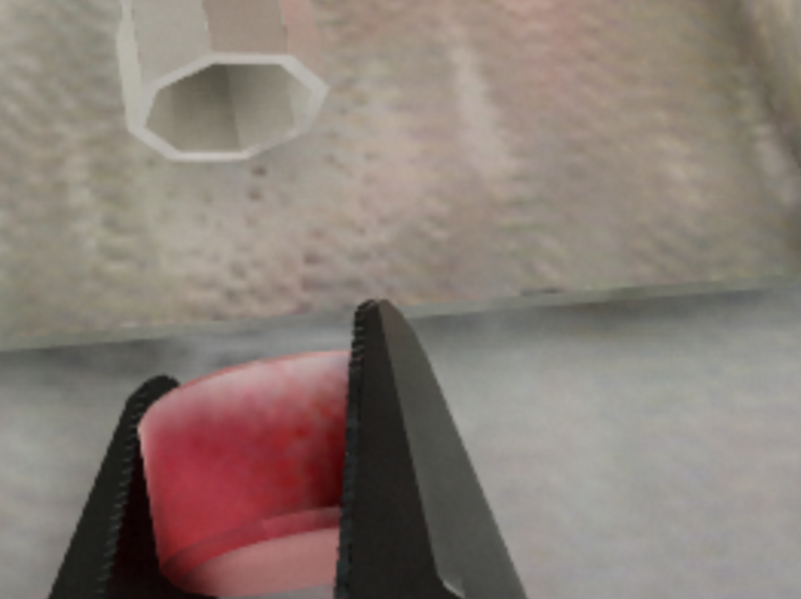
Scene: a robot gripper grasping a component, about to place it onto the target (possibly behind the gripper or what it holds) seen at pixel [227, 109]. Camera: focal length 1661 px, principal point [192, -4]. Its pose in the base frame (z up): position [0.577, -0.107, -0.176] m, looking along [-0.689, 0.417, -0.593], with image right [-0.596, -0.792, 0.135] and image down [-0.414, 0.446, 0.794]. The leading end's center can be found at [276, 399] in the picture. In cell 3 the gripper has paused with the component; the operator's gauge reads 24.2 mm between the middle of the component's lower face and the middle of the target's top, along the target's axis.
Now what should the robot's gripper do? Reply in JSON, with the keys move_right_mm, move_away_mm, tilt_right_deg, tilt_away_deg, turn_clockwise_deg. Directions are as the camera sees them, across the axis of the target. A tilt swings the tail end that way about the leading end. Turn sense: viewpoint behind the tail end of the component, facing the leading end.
{"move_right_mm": 0.2, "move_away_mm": -6.6, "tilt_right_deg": -1, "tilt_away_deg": -6, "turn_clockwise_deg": 0}
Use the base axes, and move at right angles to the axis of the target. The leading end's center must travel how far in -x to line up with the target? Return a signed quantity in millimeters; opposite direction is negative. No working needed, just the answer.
-5.6
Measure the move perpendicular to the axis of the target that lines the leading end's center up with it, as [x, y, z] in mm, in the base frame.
[5.6, -3.5, 0.0]
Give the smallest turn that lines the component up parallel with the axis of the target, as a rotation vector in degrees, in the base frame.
[2, 5, 0]
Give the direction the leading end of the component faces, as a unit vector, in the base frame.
[0.09, -0.04, -0.99]
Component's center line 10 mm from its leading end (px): [299, 522]
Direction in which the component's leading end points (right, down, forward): [-0.16, -0.85, 0.51]
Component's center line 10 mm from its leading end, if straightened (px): [297, 519]
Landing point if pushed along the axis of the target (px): [232, 148]
